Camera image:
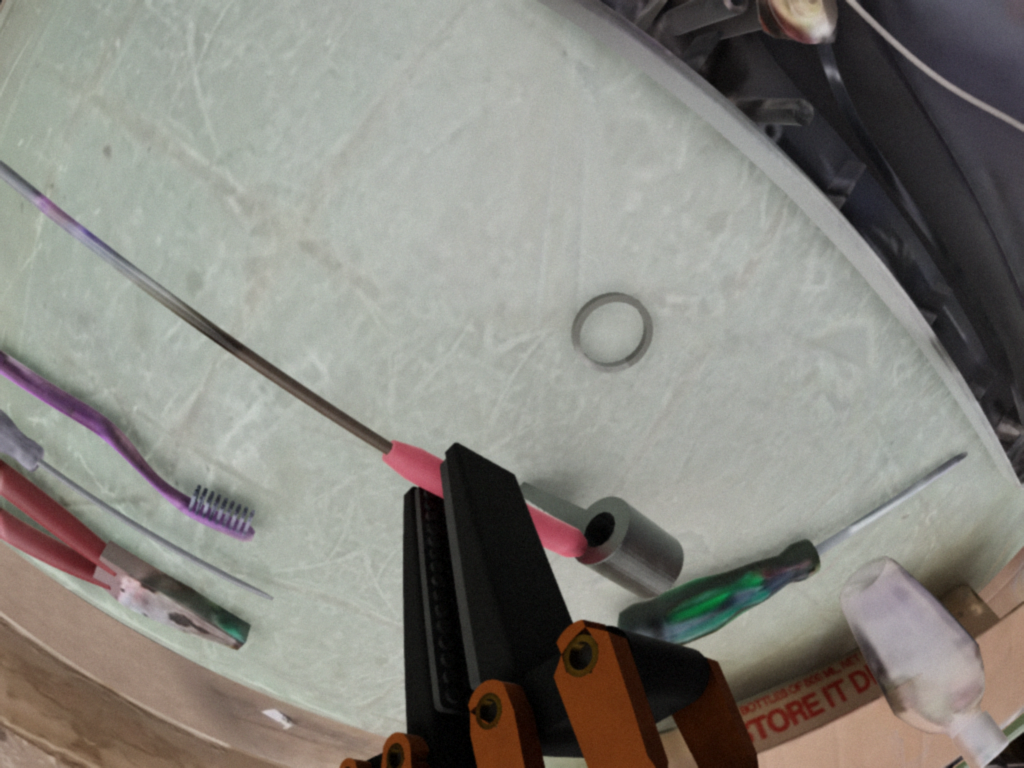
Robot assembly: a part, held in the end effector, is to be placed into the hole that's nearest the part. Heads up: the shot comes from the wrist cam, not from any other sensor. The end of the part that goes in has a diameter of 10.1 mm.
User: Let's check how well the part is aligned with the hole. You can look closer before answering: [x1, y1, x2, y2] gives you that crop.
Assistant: [510, 490, 620, 600]
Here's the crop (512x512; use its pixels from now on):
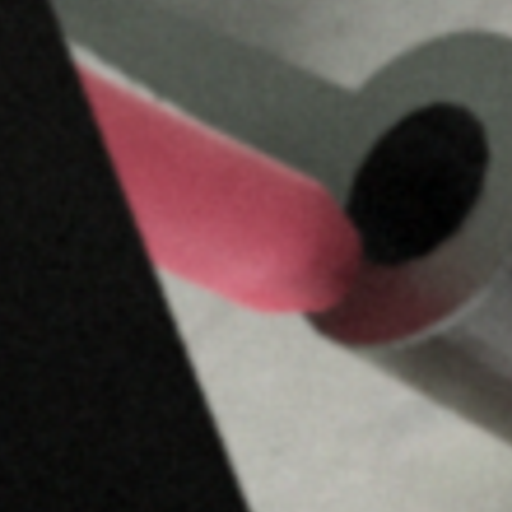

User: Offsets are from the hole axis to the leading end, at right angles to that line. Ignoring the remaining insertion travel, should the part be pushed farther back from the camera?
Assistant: No.

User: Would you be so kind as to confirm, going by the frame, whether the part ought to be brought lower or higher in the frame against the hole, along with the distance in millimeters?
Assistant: Higher, 8.2 mm

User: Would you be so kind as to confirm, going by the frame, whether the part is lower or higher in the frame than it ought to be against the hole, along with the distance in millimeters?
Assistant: Lower, 8.2 mm

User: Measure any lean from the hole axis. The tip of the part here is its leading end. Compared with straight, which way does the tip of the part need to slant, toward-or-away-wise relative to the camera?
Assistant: Toward the camera

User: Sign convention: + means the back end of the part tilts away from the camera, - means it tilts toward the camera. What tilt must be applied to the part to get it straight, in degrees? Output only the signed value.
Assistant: +5
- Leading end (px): (322, 265)
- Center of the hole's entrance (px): (415, 184)
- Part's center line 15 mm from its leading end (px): (177, 191)
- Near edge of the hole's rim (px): (468, 215)
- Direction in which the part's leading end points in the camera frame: [0.71, 0.51, 0.48]
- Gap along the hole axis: 1.0 mm
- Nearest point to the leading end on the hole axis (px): (406, 178)
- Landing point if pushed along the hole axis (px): (332, 270)
